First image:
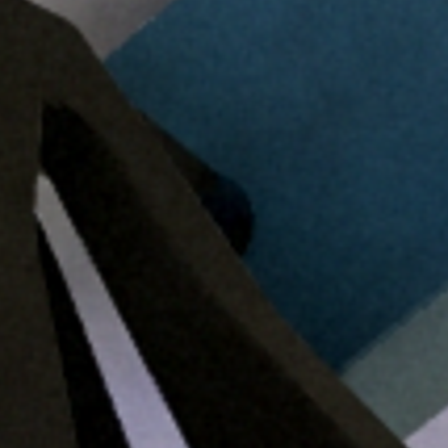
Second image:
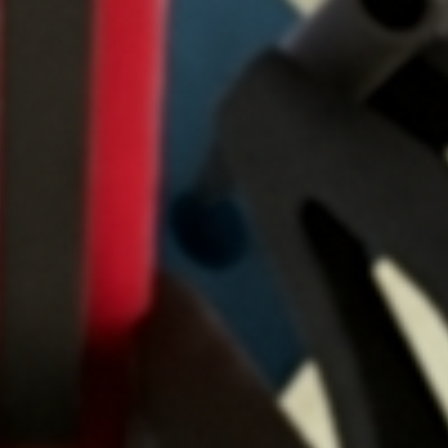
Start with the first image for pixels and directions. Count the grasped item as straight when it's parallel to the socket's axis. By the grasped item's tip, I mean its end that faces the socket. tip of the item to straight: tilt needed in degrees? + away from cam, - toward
+11°
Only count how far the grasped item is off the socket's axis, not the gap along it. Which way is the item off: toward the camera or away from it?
Away from the camera, 1.8 mm.
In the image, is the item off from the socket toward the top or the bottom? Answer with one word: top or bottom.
top
